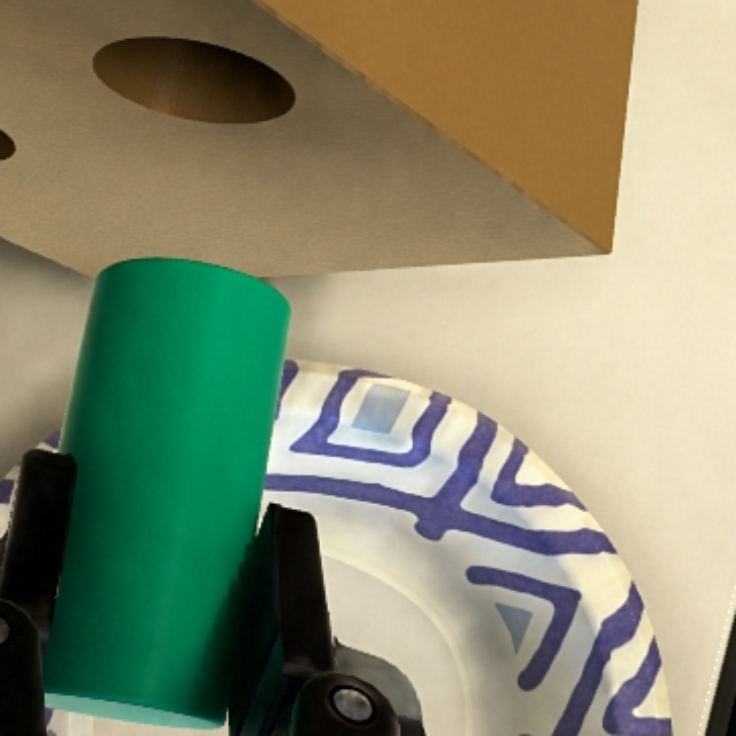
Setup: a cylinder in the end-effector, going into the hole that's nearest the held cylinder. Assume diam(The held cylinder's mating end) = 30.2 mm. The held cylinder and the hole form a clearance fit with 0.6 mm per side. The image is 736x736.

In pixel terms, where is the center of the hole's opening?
(194, 83)

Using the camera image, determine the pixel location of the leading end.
(193, 295)

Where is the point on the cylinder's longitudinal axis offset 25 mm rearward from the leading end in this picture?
(165, 454)

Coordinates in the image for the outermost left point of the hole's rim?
(92, 63)

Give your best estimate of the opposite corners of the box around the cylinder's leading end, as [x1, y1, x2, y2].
[95, 255, 292, 330]

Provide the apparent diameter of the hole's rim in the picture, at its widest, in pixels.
206

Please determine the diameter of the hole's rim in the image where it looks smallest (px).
78

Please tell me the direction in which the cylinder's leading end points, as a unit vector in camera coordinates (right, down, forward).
[0.14, -0.92, 0.36]

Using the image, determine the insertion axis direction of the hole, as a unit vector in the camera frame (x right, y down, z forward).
[0.16, -0.95, 0.27]

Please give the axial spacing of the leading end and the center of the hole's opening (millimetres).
32.4

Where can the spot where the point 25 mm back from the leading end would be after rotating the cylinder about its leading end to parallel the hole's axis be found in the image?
(164, 458)

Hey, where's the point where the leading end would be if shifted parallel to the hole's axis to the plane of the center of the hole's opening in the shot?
(230, 98)

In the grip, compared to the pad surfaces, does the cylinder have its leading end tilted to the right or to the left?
Left

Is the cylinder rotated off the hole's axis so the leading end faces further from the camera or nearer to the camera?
Further

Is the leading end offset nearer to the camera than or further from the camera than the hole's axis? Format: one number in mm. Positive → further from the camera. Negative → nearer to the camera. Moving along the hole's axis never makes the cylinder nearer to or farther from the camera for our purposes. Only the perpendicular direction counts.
+3.2

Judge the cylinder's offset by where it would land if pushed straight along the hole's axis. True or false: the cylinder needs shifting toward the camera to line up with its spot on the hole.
True
